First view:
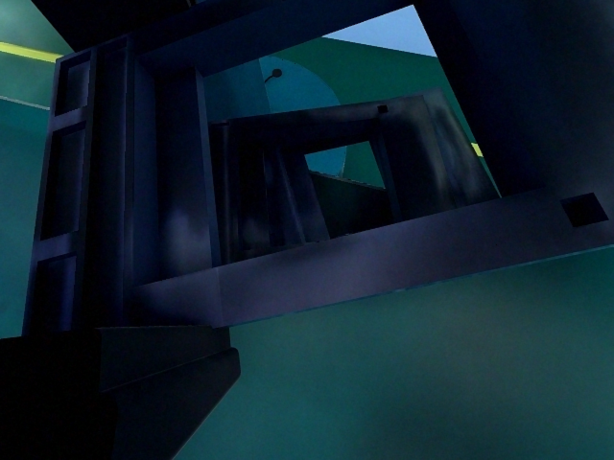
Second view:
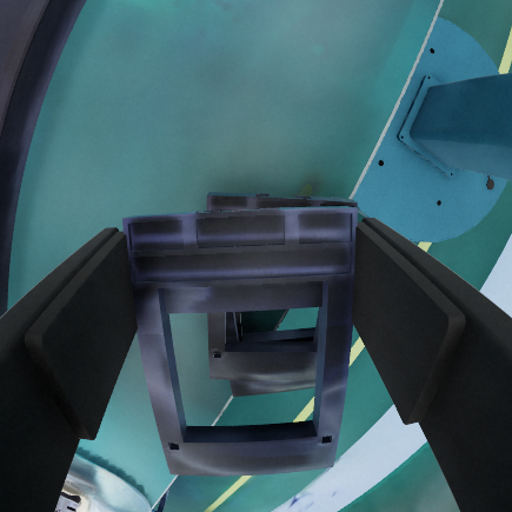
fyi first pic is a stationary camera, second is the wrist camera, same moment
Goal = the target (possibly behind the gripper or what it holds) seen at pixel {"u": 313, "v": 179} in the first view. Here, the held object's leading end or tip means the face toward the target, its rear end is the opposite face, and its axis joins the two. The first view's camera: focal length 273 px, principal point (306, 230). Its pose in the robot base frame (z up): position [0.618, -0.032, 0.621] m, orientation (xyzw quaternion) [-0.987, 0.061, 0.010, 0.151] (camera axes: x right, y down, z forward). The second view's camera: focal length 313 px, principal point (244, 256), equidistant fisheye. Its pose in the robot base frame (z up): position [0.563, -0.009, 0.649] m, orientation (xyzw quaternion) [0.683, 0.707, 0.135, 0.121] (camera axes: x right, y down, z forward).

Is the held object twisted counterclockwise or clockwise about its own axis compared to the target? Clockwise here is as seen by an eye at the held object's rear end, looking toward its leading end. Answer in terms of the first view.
Counterclockwise
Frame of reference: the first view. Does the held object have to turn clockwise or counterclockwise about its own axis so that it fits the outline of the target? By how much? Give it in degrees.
4° clockwise
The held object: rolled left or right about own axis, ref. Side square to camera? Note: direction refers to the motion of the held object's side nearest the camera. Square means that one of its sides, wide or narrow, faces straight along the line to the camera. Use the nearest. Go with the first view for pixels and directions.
Left
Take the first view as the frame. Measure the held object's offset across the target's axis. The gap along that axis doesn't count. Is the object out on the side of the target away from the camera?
No
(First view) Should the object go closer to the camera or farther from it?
Farther
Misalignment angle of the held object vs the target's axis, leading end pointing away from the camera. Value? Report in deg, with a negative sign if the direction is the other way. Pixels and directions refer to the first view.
1
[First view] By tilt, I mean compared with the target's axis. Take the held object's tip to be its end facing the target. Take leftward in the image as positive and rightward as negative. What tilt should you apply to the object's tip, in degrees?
9°
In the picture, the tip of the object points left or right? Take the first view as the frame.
right
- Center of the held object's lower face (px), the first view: (300, 138)
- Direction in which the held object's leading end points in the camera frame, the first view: [0.20, 0.27, 0.94]
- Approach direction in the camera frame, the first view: [0.04, 0.30, 0.95]
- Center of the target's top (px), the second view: (276, 303)
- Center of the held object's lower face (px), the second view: (246, 360)
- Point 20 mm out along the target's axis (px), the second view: (282, 333)
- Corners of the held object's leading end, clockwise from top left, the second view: (133, 215), (346, 206), (328, 451), (173, 458)
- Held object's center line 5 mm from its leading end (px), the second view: (247, 370)
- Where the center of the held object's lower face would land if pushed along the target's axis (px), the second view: (244, 295)
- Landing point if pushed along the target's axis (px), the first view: (308, 218)
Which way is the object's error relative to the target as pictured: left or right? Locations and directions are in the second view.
Left
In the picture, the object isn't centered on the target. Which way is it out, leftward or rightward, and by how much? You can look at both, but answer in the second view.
Leftward, 11 mm
